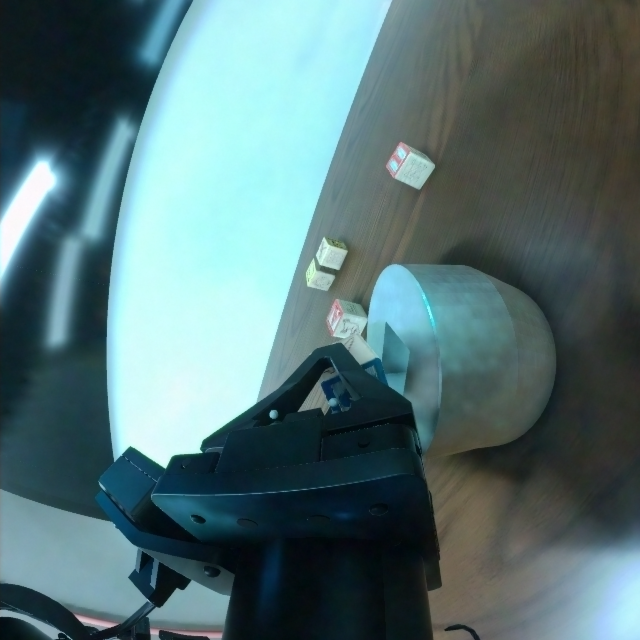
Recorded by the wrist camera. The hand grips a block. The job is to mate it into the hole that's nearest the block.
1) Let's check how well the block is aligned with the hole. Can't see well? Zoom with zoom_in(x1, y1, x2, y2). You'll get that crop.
zoom_in(270, 270, 450, 450)
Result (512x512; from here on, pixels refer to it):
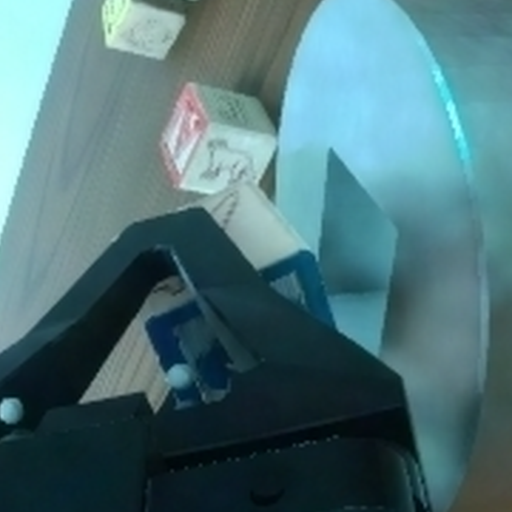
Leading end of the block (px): (302, 274)
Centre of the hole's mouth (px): (350, 269)
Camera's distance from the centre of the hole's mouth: 17.0 cm
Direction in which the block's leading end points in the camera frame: [0.92, -0.39, 0.07]
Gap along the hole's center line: 9 mm
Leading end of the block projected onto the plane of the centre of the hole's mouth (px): (350, 270)
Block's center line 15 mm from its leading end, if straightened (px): (222, 281)
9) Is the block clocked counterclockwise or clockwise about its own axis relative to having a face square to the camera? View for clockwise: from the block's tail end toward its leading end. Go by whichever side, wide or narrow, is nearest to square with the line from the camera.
Clockwise
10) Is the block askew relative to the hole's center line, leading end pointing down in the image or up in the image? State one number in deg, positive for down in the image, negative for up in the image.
-20
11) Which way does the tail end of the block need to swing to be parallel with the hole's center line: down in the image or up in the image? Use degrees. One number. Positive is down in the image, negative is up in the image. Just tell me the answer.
-20
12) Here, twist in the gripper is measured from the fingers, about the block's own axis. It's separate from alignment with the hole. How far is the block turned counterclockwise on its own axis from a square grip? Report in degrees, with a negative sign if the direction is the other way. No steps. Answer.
2
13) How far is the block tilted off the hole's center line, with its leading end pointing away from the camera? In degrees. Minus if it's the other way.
-7
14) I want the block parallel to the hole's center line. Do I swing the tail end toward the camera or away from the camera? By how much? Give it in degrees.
7 degrees toward
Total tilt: 21 degrees
